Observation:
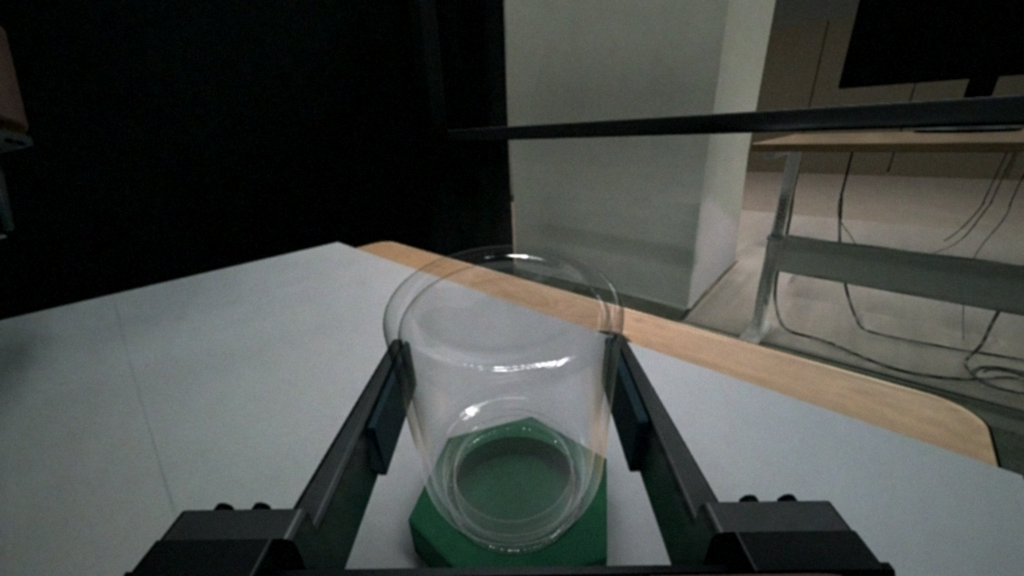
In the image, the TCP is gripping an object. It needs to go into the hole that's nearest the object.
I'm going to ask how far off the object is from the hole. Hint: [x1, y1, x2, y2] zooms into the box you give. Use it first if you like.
[230, 66, 740, 576]
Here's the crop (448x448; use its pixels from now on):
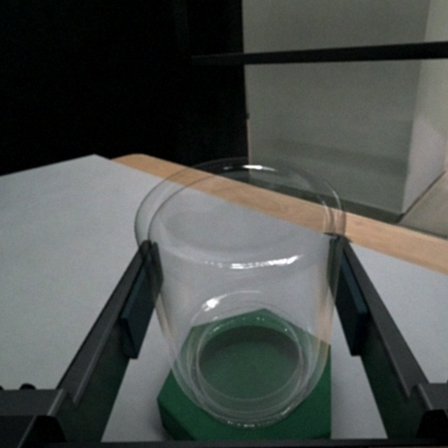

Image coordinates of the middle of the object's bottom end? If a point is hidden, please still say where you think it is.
(249, 364)

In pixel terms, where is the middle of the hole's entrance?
(249, 369)

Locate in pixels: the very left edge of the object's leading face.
(191, 368)

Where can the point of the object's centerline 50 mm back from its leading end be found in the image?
(246, 298)

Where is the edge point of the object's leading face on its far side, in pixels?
(247, 316)

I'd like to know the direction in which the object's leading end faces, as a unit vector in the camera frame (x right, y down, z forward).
[0.04, 0.85, 0.53]

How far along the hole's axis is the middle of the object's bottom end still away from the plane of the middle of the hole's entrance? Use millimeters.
8.9 mm

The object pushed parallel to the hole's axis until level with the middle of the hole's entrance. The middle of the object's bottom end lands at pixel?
(250, 377)

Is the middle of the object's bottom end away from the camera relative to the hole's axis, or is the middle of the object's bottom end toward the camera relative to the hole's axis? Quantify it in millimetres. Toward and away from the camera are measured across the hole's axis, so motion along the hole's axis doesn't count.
toward, 4.9 mm

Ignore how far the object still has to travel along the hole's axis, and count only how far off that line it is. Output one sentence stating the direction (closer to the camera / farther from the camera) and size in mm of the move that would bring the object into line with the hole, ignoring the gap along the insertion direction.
Move it 4.9 mm farther from the camera.

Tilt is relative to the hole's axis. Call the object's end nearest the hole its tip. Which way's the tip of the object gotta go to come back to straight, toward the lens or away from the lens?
Toward

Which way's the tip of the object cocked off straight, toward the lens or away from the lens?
Away
